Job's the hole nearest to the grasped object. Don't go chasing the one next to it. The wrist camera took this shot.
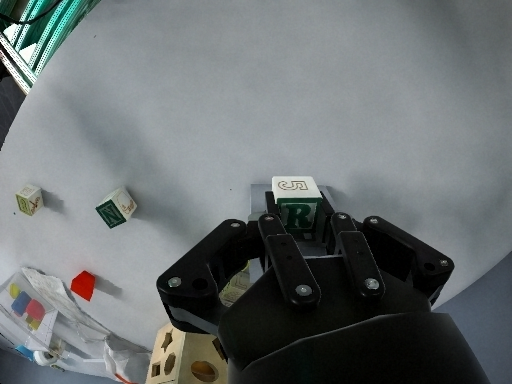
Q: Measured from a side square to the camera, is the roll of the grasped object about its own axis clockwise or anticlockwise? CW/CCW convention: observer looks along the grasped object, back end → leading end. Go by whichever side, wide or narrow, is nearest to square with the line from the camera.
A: anticlockwise
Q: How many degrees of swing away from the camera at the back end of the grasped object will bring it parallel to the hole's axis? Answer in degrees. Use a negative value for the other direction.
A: 2
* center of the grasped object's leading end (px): (292, 221)
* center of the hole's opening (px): (288, 225)
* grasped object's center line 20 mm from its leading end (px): (294, 198)
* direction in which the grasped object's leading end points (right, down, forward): [0.00, 0.87, 0.50]
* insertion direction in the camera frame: [-0.03, 0.88, 0.48]
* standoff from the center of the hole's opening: 0.3 cm
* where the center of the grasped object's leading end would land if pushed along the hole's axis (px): (291, 225)
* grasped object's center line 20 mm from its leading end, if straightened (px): (295, 198)
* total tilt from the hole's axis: 2 degrees
